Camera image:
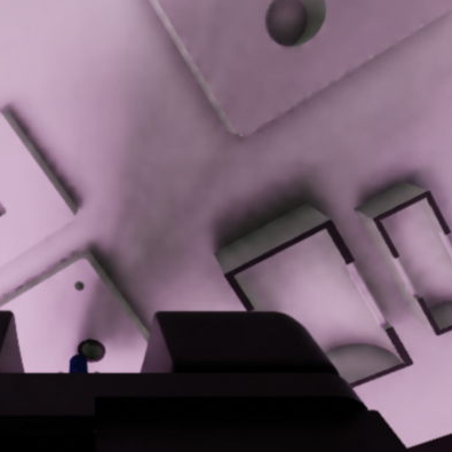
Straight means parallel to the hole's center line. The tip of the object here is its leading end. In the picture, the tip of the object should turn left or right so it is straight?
right
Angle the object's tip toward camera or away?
toward
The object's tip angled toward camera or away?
away
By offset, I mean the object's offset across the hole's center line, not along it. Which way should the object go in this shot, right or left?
It should go right.
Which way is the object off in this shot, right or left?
It's off to the left.
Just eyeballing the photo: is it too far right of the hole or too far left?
It's too far left.
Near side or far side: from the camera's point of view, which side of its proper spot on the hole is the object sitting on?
Far side
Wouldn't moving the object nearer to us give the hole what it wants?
Yes
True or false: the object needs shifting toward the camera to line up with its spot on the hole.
True
